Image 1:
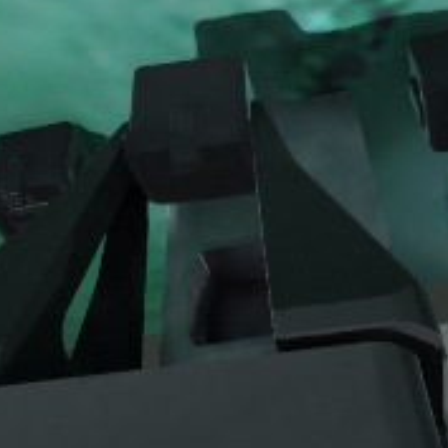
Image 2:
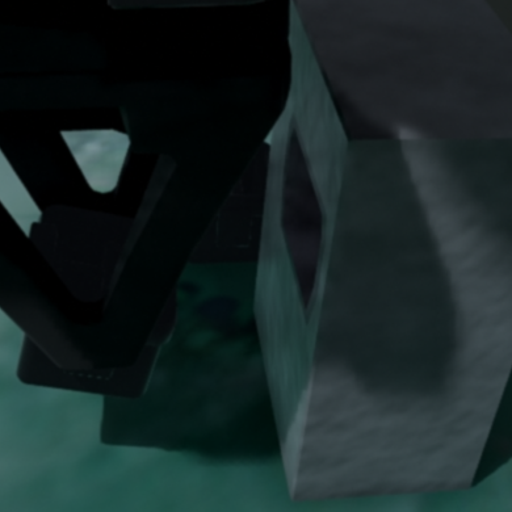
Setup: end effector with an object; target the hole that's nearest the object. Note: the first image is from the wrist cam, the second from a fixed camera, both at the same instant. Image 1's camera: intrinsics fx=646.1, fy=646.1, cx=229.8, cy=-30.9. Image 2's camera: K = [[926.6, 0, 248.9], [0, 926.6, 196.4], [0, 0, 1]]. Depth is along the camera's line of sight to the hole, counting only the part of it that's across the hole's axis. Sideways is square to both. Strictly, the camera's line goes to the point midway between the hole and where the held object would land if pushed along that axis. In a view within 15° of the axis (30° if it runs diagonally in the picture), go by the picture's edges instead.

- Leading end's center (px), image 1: [209, 158]
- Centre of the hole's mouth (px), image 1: [251, 287]
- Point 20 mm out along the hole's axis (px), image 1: [232, 244]
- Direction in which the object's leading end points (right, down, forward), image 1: [0.17, 0.66, 0.73]
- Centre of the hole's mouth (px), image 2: [300, 217]
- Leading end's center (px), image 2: [166, 312]
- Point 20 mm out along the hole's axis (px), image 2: [200, 220]
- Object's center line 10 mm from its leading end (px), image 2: [117, 304]
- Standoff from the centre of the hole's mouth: 27 mm
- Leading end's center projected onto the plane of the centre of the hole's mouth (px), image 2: [292, 307]
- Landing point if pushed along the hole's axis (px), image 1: [233, 217]

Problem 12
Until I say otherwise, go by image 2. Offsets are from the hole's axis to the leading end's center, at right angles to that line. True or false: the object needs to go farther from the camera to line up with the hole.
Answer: False

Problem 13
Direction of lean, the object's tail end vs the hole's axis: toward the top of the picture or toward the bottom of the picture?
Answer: Up

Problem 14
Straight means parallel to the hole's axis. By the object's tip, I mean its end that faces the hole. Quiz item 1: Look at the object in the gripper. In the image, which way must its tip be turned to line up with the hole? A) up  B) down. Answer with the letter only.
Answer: A

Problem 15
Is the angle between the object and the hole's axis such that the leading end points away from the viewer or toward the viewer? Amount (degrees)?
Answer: 5 degrees away

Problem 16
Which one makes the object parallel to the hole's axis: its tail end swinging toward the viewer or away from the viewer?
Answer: Away

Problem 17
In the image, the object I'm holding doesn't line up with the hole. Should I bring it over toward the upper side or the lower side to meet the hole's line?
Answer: upper

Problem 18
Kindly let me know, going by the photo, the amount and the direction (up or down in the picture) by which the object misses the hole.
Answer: Down, 18 mm
